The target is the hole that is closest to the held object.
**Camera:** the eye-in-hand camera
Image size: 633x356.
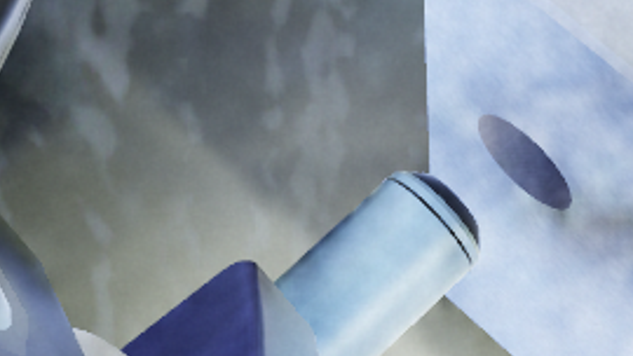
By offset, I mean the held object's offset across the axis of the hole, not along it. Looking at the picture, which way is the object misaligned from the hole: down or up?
Up
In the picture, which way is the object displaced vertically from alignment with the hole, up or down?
Up
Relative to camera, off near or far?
Near
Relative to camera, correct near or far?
Far
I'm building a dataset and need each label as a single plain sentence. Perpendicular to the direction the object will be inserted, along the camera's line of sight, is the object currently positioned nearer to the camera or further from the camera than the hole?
It is positioned nearer to the camera.
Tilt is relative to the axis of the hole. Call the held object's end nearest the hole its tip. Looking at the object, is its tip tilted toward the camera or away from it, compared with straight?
toward
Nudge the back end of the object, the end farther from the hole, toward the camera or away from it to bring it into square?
Toward the camera
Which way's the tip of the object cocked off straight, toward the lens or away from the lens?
Toward
